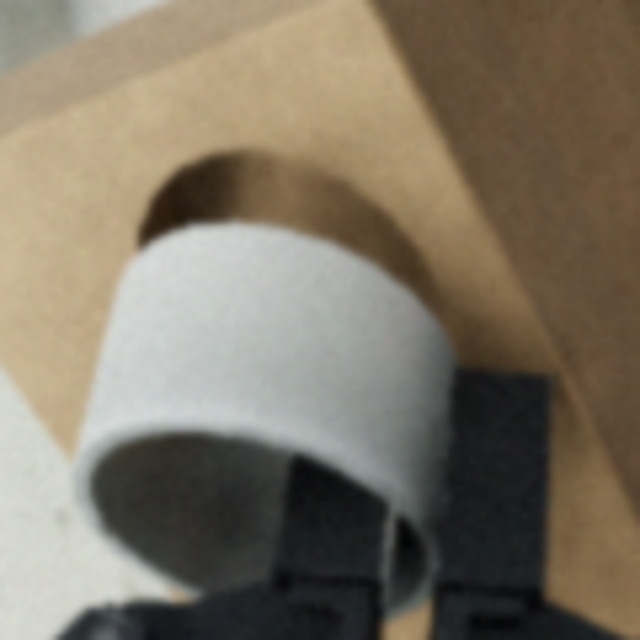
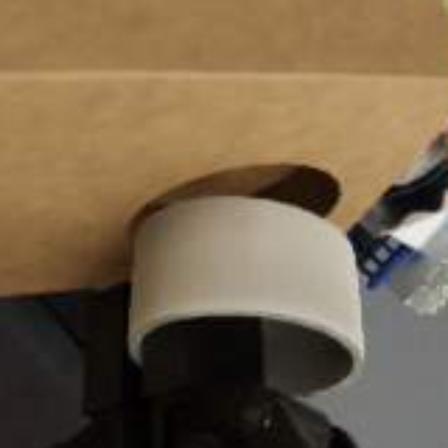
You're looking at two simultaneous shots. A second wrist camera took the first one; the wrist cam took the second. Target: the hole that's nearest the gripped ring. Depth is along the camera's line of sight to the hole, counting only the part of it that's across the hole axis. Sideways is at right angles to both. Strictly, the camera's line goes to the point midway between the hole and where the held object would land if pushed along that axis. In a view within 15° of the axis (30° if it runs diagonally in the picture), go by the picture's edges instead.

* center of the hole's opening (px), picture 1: [294, 324]
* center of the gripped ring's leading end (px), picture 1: [290, 351]
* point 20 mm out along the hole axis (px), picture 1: [225, 473]
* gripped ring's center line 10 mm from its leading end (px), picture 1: [274, 452]
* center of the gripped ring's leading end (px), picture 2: [247, 253]
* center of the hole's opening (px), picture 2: [237, 216]
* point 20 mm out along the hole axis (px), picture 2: [278, 337]
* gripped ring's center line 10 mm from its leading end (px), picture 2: [247, 311]
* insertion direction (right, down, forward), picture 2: [-0.26, -0.85, 0.47]
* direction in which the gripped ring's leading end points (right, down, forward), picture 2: [0.04, -0.80, 0.60]
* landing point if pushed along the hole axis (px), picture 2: [236, 222]
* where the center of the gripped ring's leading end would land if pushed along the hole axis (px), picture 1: [308, 314]
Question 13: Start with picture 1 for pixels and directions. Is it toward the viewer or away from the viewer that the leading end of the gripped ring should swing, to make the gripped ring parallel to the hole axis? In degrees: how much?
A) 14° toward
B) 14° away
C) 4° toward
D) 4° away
B
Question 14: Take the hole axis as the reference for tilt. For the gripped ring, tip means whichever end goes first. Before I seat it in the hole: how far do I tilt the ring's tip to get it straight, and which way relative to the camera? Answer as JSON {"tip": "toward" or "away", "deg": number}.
{"tip": "away", "deg": 14}
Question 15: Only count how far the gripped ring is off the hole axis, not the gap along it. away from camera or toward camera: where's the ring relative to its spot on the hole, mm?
toward camera, 1.7 mm
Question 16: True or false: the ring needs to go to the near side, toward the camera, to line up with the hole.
False
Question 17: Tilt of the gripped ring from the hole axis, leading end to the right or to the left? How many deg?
13° left
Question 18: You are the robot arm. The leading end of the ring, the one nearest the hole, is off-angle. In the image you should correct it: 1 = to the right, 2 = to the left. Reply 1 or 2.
1
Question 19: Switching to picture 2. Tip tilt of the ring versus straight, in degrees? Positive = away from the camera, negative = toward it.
+12°
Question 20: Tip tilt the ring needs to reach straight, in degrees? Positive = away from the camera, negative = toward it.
-12°
